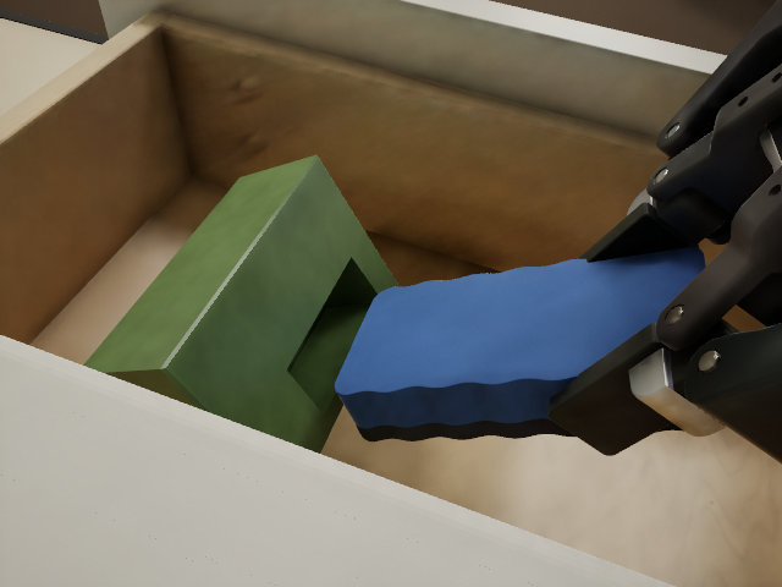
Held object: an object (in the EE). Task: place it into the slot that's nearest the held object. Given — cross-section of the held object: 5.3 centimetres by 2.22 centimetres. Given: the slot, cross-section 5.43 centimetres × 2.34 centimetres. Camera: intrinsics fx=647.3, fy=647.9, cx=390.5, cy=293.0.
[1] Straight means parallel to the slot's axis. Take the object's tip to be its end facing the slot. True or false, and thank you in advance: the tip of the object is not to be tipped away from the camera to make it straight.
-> False
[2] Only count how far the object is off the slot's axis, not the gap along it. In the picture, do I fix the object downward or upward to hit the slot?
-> Fix it upward in the picture.
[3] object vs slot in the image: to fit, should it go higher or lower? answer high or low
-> high
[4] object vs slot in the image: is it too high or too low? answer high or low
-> low
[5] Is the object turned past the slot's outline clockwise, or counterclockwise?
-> clockwise
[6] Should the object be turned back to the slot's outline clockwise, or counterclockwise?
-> counterclockwise
